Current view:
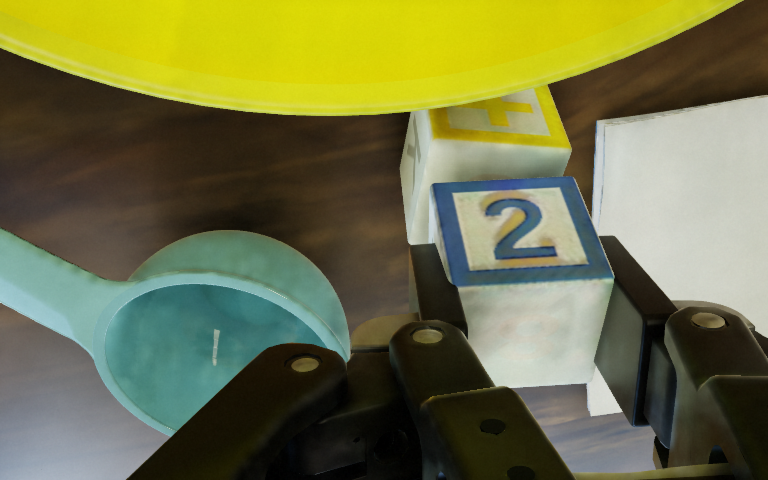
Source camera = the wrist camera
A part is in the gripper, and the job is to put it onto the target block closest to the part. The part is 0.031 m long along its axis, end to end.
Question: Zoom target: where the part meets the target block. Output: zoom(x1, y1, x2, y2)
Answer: zoom(270, 70, 590, 390)
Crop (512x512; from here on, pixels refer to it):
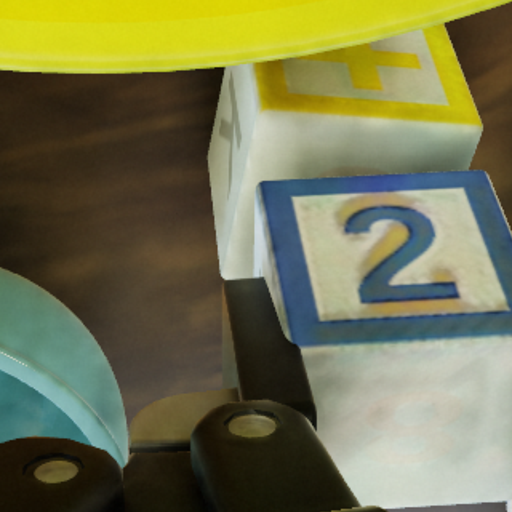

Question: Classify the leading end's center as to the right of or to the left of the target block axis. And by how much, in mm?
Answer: right, 0.5 mm

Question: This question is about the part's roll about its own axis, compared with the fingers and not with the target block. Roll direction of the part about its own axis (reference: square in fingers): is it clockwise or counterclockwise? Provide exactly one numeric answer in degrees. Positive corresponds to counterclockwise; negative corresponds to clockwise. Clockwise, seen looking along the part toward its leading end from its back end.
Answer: 1

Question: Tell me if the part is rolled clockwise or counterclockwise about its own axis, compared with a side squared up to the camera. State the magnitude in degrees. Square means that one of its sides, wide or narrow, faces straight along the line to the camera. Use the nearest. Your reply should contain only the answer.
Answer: clockwise, 14°

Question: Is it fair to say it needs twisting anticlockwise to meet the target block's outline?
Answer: No

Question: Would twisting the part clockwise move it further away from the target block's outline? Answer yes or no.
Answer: No

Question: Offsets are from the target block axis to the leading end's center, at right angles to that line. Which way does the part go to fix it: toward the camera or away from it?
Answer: Toward the camera, 7.0 mm.

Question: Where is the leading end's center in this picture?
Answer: [363, 259]

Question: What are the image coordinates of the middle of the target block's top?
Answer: [347, 208]

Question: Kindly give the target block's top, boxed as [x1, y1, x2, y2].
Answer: [219, 108, 487, 295]

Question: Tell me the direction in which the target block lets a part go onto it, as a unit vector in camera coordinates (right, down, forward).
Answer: [-0.06, -0.68, 0.73]

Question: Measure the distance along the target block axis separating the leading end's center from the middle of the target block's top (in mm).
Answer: 2.8 mm

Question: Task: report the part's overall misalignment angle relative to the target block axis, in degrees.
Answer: 1°
